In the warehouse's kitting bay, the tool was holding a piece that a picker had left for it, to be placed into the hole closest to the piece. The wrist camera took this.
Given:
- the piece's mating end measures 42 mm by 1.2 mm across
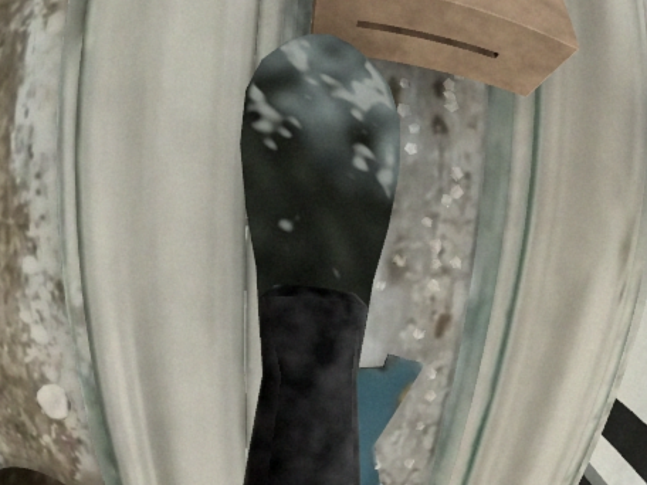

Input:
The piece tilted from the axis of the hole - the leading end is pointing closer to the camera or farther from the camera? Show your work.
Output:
If it were straight, the piece would be seen about 47° from end-on
It's seen about 43° from end-on
Its tail end leans 47 - 43 = 4° closer to the camera, so its leading end points farther from the camera
=> farther

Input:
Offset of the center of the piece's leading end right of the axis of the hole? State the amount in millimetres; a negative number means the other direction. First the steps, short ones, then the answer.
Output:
Leading end at (329, 35), hole at (430, 37)
Gap along the axis ≈ 3.4 mm
Pushed straight in, it lands at (330, 27)
Its miss has a component of 100.9 px left
Scale that way ≈ 3.43 px/mm
Offset = 100.9 / 3.43 = 29.4 mm
=> -29.4

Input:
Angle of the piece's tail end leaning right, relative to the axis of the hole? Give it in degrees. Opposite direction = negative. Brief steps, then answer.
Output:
Leading end at (329, 35)
50 mm back along its center line: (321, 172)
If it were straight, that would be at (321, 177)
The difference has a component of 1.6 px right
At about 4.04 px/mm, that's 1.6 / 4.04 = 0.4 mm
Its tail end leans asin(0.4 / 50) = 0° that way
=> 0

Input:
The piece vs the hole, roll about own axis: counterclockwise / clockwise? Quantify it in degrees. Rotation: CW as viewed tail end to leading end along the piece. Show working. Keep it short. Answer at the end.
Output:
Across its leading end, its midline runs from (314, 31) to (344, 38)
Matched to the hole, that would run from (314, 33) to (345, 37)
So it's rolled about 11° clockwise
=> 11° clockwise

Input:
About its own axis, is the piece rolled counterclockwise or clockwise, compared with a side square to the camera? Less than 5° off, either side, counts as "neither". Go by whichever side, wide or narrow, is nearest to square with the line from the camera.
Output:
clockwise

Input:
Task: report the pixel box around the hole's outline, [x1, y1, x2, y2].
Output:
[356, 20, 499, 58]

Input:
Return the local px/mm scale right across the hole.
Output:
3.4

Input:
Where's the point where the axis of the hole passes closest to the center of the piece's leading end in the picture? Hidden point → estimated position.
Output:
(431, 44)
